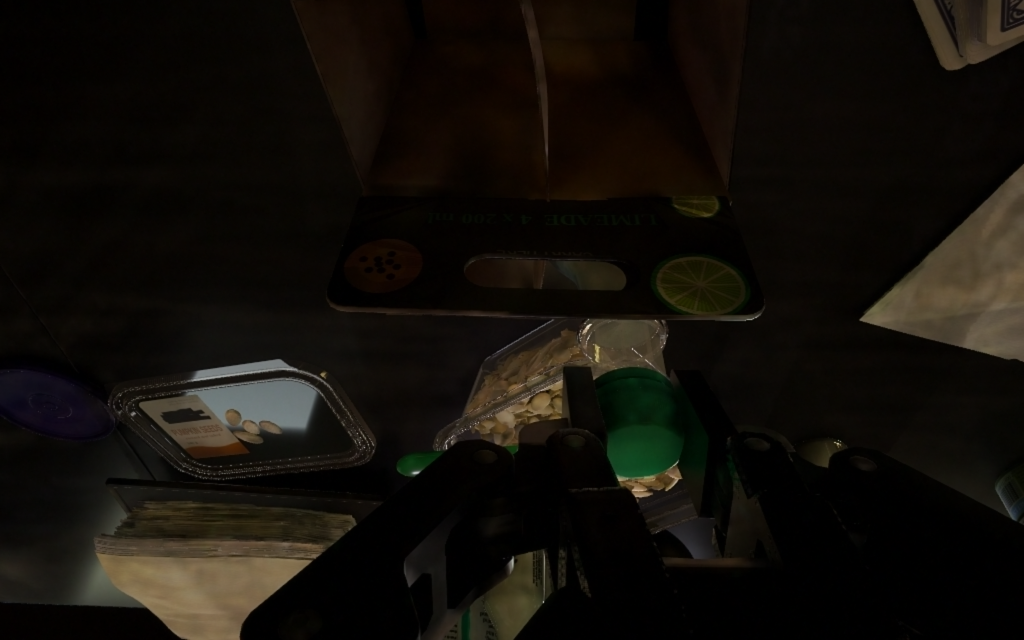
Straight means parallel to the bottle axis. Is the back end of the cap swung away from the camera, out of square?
No
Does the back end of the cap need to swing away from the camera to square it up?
Yes
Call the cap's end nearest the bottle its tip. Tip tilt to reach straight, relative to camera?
3.5° toward the camera.
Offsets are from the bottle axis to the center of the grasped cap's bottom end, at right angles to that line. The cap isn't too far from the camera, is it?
Yes, it is.
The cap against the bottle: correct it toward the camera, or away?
toward the camera
